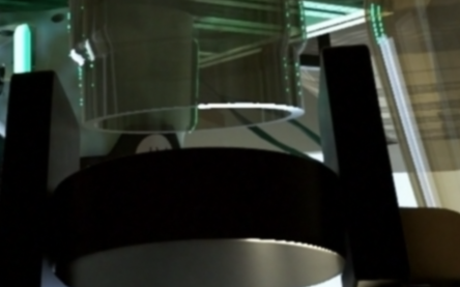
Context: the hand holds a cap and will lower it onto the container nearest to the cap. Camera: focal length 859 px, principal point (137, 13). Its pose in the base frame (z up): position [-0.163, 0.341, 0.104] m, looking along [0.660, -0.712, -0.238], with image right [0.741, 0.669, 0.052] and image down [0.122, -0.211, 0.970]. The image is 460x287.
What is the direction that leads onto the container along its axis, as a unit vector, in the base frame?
[0.00, 0.00, -1.00]
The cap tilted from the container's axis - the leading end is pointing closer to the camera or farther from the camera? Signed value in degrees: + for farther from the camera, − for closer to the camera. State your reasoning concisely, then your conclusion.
If it were straight, the cap would be seen about 88° from end-on
It's seen about 73° from end-on
Its back end leans 88 - 73 = 15° closer to the camera, so its leading end points farther from the camera
Answer: 15
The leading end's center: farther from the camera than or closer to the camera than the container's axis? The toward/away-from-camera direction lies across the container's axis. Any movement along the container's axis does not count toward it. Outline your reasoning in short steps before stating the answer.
Leading end at (196, 195), container at (192, 120)
Gap along the axis ≈ 13.1 mm
Pushed straight on, it lands at (190, 110)
Its miss has a component of 10.2 px closer to the camera
Scale that way ≈ 0.72 px/mm
Offset = 10.2 / 0.72 = 14.2 mm
Answer: Closer
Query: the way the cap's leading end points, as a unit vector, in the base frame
[0.19, -0.17, -0.97]
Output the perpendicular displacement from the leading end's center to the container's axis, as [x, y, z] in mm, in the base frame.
[10.3, -9.7, 0.0]
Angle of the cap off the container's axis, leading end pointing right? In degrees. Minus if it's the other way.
1
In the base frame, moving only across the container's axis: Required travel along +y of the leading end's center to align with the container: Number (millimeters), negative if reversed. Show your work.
Move right ≈ 0.2 mm, along [0.69, 0.72, 0.00]
Move farther from the camera ≈ 14.1 mm, along [0.72, -0.69, 0.00]
y: 0.2 × 0.72 + 14.1 × -0.69 = -9.6 mm
Answer: -9.6
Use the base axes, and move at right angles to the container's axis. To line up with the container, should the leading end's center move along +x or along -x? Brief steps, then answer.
Move right ≈ 0.2 mm, along [0.69, 0.72, 0.00]
Move farther from the camera ≈ 14.1 mm, along [0.72, -0.69, 0.00]
x: 0.2 × 0.69 + 14.1 × 0.72 = 10.3 mm
Answer: +x
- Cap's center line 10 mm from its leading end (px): (199, 260)
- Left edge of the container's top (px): (82, 127)
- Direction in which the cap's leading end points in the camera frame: [-0.02, -0.88, 0.48]
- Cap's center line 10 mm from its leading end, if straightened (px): (200, 262)
